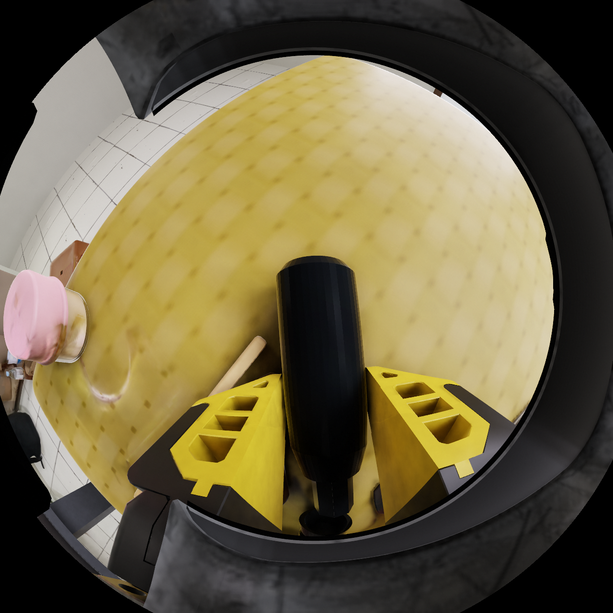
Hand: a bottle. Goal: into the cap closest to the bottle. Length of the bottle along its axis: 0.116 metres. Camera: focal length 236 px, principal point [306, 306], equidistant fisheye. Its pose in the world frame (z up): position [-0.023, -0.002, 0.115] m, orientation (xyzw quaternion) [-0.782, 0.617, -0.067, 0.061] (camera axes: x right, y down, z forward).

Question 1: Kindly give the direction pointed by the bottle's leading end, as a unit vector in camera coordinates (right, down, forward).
[0.08, 0.98, -0.16]
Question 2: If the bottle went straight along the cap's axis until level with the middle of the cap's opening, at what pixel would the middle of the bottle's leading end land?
[331, 518]
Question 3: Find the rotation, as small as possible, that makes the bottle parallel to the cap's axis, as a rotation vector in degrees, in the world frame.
[0, 0, -11]
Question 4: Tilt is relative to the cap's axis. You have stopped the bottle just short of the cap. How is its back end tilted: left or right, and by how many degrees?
Left, 11°
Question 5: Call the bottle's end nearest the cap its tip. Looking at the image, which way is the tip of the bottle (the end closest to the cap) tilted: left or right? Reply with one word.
right
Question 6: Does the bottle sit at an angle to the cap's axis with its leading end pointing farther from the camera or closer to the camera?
Farther
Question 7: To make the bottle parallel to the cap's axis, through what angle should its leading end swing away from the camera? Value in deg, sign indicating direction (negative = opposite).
-3
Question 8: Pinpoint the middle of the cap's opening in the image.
[325, 521]
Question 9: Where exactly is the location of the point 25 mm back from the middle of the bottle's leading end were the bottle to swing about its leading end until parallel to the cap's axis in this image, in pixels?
[342, 465]
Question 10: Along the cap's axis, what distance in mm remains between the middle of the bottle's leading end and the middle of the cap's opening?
9.3 mm
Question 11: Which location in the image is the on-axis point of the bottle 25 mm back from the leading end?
[331, 466]
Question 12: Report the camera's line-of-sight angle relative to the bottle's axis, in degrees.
51
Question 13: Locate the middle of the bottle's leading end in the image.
[334, 506]
